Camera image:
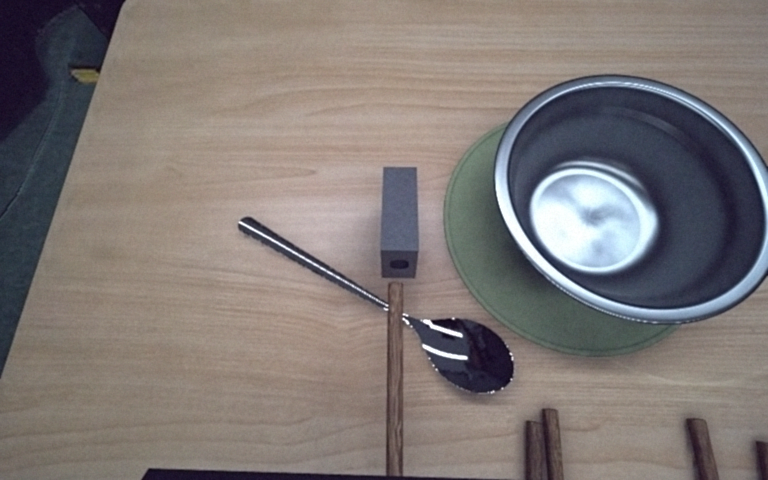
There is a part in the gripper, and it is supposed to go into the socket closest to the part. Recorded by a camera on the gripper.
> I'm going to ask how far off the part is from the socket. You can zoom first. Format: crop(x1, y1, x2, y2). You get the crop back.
crop(340, 230, 440, 330)
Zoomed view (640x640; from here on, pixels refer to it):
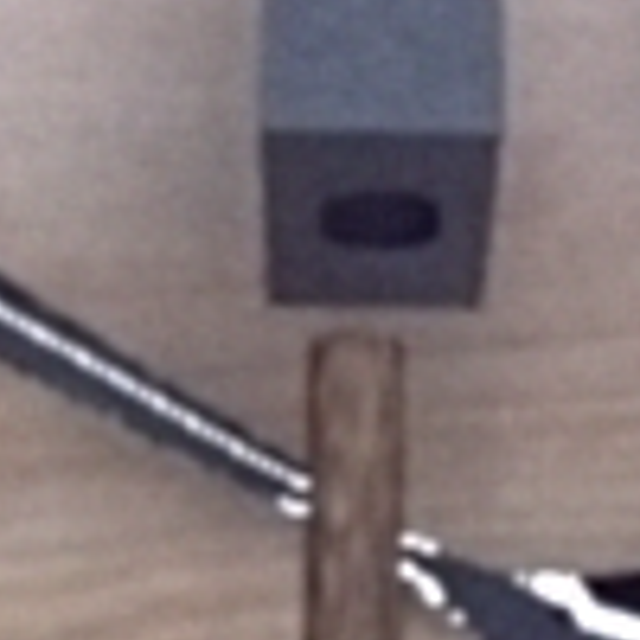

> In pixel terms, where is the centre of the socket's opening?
x=379, y=220

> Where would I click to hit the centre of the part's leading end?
x=355, y=343

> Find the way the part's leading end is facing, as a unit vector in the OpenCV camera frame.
[0.02, -0.89, 0.45]

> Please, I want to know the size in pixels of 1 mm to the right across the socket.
13.0

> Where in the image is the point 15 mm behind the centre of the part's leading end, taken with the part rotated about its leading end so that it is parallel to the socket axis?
x=353, y=534

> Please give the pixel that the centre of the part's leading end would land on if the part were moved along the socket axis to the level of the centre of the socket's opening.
x=356, y=219

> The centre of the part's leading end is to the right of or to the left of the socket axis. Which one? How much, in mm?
Left, 1.7 mm

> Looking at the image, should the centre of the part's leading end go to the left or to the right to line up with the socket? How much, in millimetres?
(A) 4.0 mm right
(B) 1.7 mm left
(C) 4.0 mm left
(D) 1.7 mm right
D

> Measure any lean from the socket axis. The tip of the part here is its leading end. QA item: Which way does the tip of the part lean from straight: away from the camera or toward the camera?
The tip leans 6° toward the camera.

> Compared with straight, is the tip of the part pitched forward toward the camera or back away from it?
The tip is pitched forward toward the camera.
